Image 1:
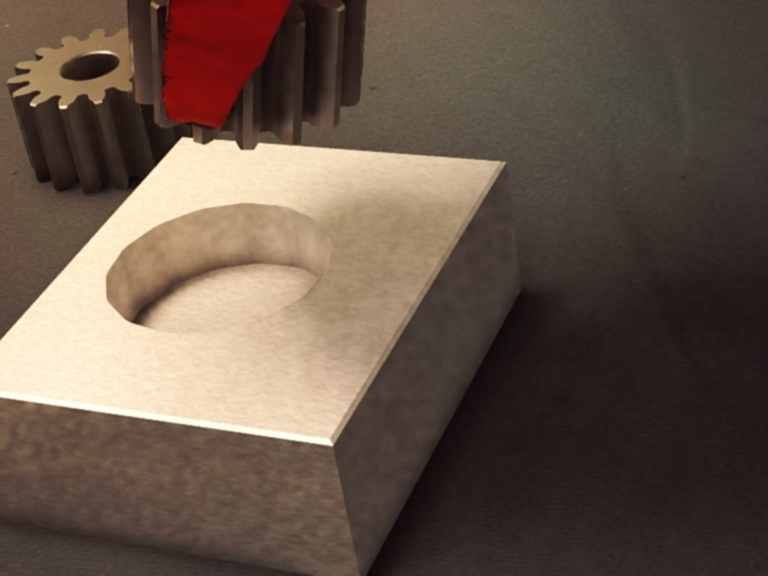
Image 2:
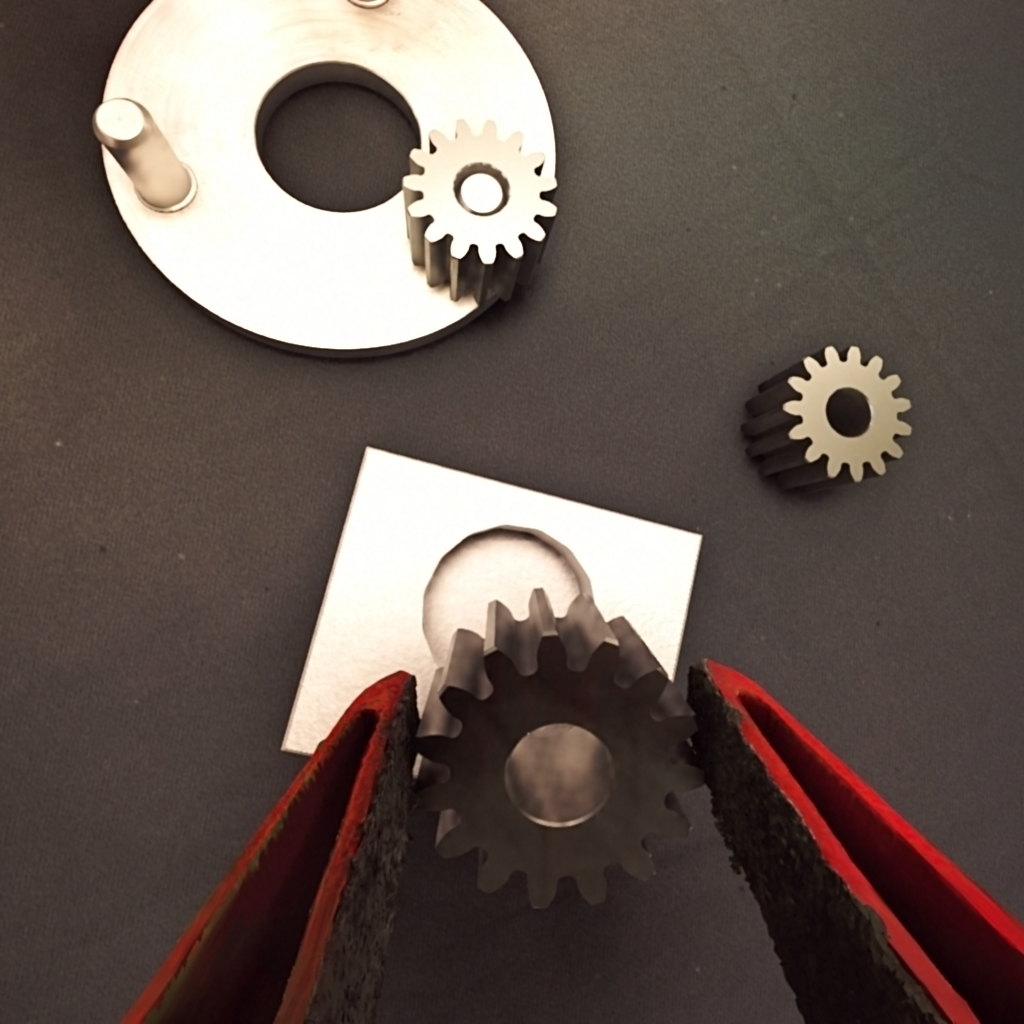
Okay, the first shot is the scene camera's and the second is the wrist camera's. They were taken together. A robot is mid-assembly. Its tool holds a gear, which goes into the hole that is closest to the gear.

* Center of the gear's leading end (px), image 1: (246, 80)
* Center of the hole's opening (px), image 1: (218, 264)
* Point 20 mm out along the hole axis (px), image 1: (197, 177)
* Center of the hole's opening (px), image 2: (510, 612)
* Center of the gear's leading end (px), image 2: (545, 697)
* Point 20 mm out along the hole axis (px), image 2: (522, 618)
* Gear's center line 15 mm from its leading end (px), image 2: (553, 738)
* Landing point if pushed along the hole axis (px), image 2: (516, 664)
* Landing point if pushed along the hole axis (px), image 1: (284, 257)

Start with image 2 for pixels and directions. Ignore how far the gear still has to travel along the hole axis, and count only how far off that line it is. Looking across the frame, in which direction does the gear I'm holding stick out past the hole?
To the right.

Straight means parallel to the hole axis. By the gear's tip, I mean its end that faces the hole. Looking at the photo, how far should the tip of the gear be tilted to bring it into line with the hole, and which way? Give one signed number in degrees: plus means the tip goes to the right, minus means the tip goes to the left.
-6°

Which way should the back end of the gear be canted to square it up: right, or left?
It should be canted right.

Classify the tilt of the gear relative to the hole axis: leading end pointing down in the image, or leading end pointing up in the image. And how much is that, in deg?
13 degrees up

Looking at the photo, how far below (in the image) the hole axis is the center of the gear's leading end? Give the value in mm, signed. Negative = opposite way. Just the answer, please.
13.0

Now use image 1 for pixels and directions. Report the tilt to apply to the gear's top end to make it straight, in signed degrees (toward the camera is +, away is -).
-10°

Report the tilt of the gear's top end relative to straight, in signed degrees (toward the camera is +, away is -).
+10°

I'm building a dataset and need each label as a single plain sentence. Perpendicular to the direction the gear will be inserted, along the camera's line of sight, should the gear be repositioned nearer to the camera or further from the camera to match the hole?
It should be repositioned further from the camera.
